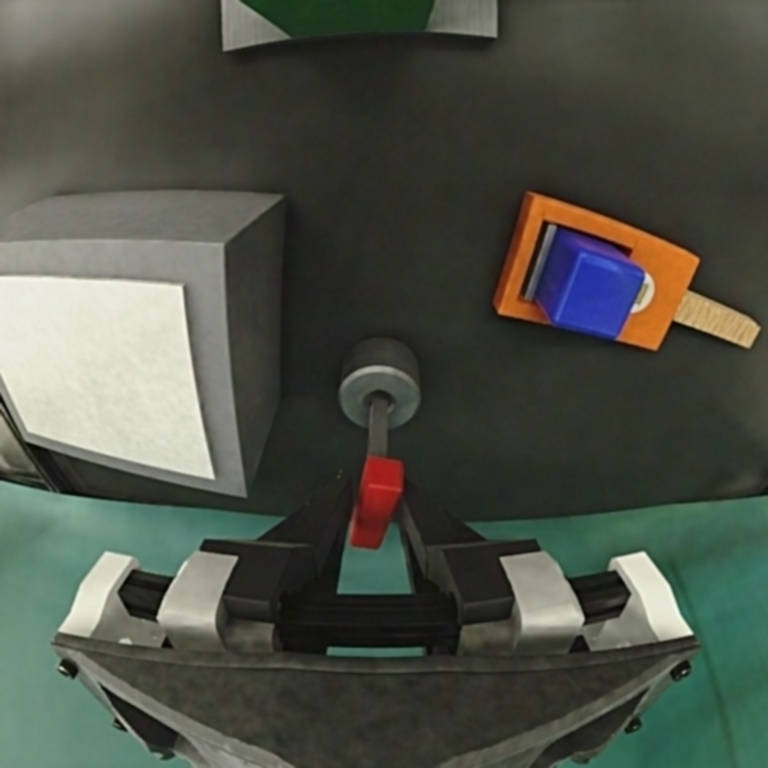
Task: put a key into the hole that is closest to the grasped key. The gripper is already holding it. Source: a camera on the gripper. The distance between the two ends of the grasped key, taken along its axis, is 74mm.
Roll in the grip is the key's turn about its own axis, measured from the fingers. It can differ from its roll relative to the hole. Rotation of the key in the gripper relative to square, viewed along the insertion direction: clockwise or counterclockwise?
Clockwise
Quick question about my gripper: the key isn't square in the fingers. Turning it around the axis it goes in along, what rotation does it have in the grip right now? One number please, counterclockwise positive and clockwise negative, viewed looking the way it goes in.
-11°
